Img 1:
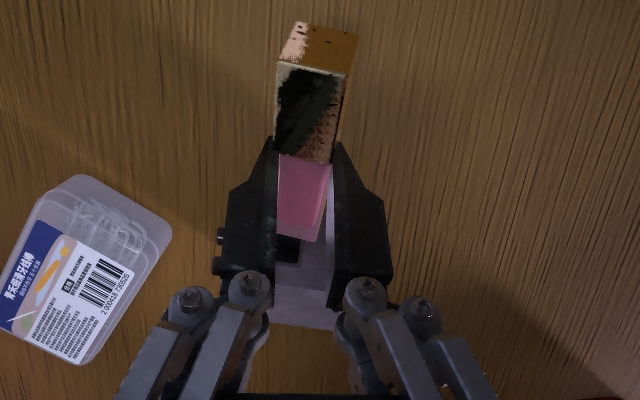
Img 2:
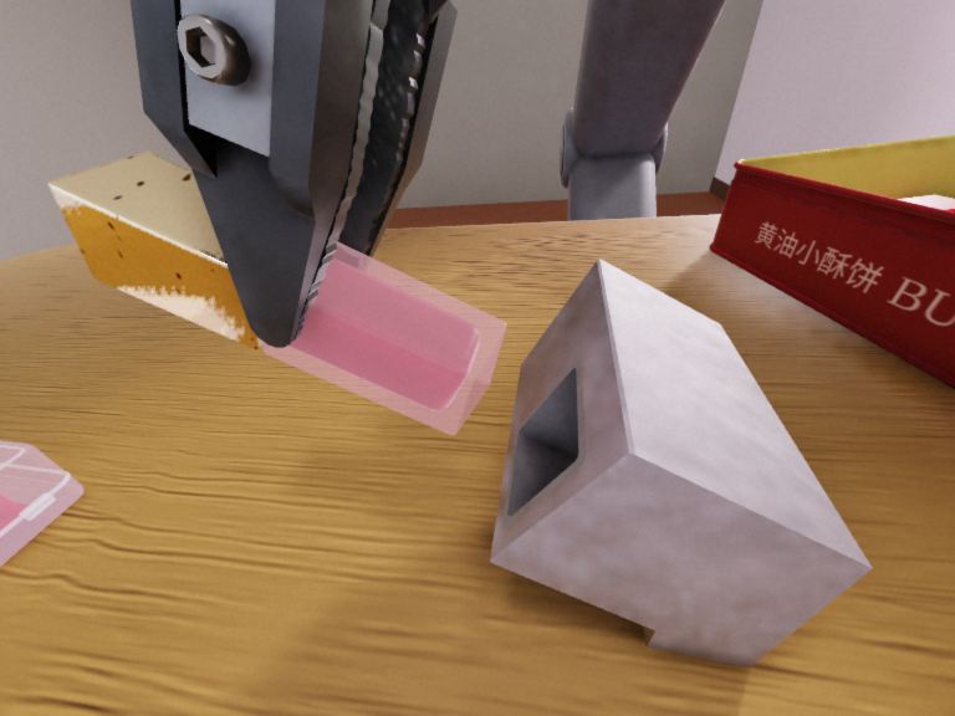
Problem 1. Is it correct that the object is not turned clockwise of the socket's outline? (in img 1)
No
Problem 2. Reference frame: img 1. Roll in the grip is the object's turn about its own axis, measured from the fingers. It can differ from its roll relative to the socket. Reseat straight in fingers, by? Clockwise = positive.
-13°
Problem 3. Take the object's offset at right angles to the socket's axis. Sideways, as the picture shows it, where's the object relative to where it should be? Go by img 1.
Too far right
